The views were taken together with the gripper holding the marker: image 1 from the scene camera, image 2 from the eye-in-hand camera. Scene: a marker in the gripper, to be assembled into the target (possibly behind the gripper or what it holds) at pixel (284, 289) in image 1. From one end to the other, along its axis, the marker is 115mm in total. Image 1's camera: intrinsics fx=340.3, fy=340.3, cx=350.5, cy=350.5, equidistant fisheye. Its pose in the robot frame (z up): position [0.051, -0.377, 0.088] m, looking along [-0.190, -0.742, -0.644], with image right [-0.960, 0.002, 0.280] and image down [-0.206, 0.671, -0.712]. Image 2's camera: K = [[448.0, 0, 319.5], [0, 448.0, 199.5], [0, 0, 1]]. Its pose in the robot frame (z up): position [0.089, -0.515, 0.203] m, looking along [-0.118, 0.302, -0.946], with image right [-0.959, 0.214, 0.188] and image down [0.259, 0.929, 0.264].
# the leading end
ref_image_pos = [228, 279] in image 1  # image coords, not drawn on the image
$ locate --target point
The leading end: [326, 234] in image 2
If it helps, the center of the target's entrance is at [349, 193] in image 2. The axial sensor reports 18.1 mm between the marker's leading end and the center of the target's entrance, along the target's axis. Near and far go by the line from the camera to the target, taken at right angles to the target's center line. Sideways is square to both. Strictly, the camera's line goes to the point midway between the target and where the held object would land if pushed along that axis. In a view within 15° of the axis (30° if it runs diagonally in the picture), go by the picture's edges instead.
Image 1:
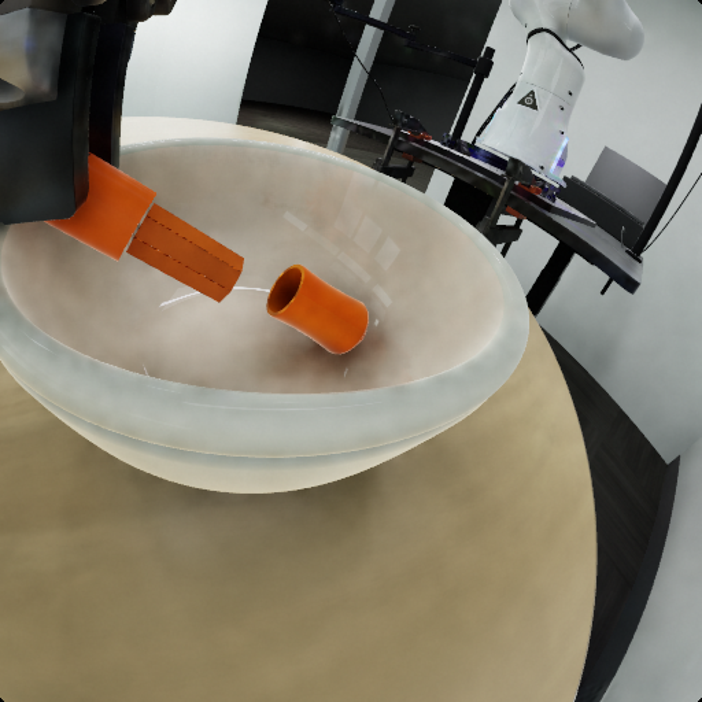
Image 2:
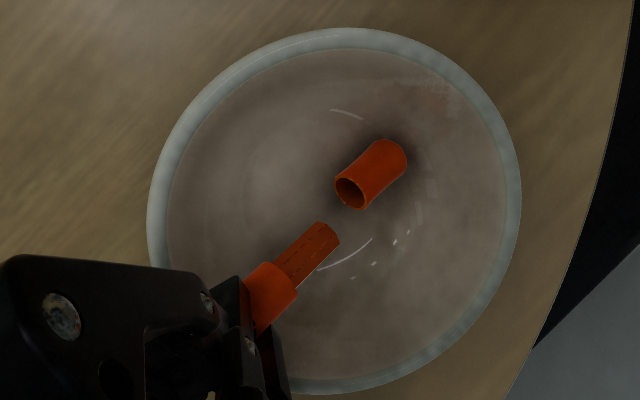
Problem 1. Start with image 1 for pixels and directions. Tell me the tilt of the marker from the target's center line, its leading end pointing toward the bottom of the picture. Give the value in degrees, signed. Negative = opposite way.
0.4

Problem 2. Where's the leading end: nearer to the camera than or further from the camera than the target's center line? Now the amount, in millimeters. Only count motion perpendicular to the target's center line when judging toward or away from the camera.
Nearer, 5.7 mm

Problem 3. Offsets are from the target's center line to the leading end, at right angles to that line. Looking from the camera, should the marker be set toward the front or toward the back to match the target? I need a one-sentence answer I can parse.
It should be set toward the back.

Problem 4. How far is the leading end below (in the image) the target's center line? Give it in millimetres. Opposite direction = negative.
5.2

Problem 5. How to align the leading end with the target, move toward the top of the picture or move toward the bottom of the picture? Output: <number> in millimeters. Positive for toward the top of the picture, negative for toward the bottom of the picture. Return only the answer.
5.2
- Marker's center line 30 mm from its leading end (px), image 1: [126, 220]
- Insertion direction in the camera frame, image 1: [0.66, 0.37, 0.66]
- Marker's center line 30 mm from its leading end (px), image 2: [273, 285]
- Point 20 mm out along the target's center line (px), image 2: [317, 222]
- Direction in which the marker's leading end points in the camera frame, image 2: [0.64, -0.57, 0.51]
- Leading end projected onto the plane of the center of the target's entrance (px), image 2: [354, 208]
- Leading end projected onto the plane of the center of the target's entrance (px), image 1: [282, 310]

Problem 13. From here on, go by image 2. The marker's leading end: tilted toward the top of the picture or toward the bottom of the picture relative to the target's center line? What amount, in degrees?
Up, 0.4 degrees
